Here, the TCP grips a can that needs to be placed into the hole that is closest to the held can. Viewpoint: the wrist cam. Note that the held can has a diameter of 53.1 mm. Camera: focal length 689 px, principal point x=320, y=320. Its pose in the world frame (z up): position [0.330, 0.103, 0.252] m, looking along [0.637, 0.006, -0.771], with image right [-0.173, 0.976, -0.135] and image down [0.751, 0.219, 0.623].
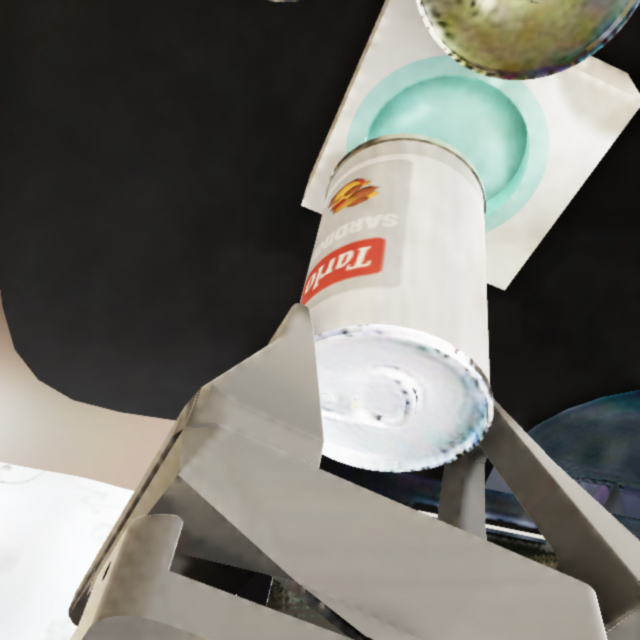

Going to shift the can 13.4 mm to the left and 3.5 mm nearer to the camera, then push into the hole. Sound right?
No. That move goes the wrong way. Swing the can's rear end 5° nearer to the camera, pivoting on its leading end. Shift the can 13.4 mm to the right and 3.5 mm nearer to the camera. Then slide it straight in.

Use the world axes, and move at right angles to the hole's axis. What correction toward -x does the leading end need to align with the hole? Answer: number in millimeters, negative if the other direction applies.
6.6

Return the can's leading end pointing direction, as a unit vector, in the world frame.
[-0.09, 0.00, -1.00]

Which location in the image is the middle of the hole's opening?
x=444, y=156

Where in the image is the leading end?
x=404, y=205

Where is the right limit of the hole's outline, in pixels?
x=529, y=156

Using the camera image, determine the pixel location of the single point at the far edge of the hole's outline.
x=441, y=227

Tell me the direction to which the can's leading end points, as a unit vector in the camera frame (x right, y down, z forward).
[0.15, -0.69, 0.71]

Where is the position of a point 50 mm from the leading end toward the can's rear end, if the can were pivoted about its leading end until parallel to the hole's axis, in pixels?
x=397, y=294

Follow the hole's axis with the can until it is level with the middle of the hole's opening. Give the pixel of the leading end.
x=407, y=165
